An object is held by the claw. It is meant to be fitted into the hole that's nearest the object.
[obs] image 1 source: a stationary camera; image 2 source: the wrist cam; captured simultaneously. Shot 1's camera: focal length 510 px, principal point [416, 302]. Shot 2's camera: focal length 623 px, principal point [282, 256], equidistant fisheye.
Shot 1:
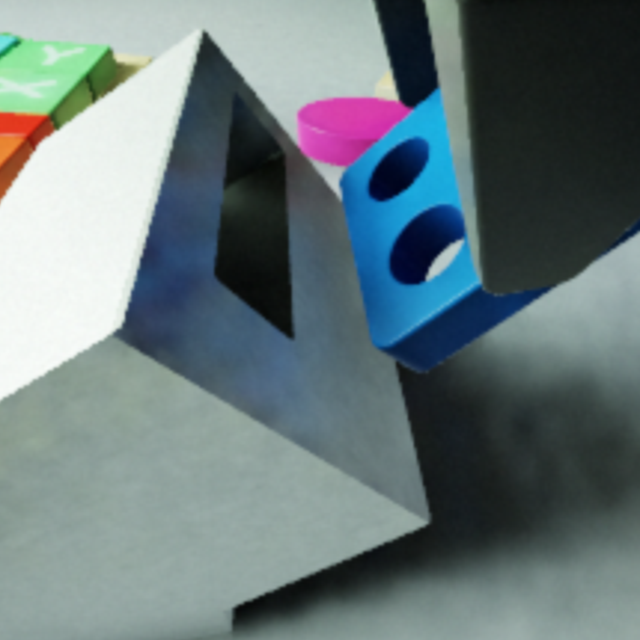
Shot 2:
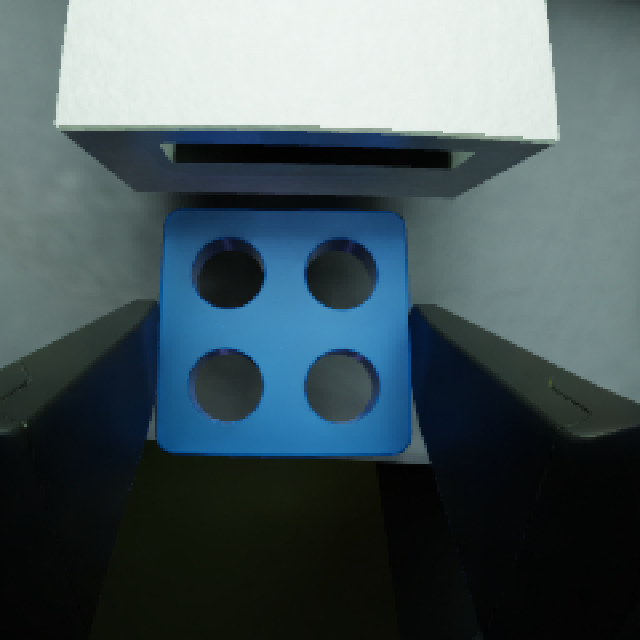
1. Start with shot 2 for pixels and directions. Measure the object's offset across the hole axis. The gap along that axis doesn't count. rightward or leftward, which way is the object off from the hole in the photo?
leftward
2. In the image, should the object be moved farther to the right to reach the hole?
Yes
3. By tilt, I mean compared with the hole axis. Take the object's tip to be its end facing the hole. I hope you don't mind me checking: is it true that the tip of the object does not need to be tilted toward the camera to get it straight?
No
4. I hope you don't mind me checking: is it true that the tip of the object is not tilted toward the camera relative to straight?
Yes
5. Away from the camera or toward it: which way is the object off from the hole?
away
